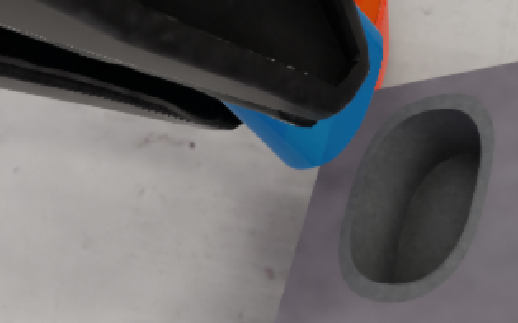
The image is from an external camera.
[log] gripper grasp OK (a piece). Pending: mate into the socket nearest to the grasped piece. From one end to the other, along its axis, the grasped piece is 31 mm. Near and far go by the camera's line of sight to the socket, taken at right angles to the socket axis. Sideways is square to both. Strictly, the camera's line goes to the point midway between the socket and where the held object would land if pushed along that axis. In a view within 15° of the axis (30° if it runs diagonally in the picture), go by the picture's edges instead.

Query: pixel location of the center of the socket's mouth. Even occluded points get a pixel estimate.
x=412, y=193

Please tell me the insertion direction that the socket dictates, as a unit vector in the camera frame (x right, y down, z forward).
[0.67, 0.45, 0.59]

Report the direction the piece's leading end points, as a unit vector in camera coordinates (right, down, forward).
[0.65, 0.49, 0.59]

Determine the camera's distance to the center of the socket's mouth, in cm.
13.0 cm

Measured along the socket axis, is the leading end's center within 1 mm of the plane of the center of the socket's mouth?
no

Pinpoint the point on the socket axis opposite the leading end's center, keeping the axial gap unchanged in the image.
x=339, y=124

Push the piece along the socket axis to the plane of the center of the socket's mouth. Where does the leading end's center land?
x=403, y=165

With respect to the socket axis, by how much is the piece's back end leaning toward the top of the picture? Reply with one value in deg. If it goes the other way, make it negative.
2

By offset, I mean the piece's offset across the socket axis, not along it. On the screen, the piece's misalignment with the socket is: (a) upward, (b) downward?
(a) upward

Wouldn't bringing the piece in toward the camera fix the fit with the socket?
Yes

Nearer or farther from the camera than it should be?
farther
